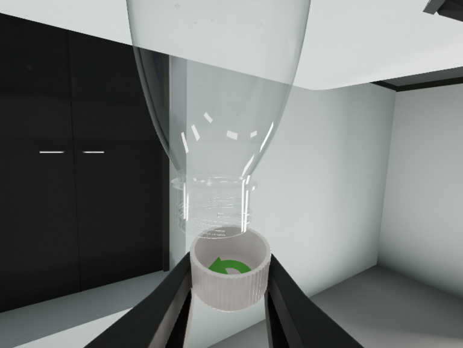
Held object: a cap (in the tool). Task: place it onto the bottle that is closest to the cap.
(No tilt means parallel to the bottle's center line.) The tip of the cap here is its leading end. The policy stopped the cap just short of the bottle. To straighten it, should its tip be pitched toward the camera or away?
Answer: Its tip should be pitched away from the camera.
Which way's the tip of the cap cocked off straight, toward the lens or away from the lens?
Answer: Toward
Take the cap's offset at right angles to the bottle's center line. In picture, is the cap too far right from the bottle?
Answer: Yes
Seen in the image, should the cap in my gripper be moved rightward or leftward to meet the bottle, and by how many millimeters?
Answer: Leftward, 6.7 mm
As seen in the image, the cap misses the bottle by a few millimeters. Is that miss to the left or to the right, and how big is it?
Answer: To the right, 6.7 mm
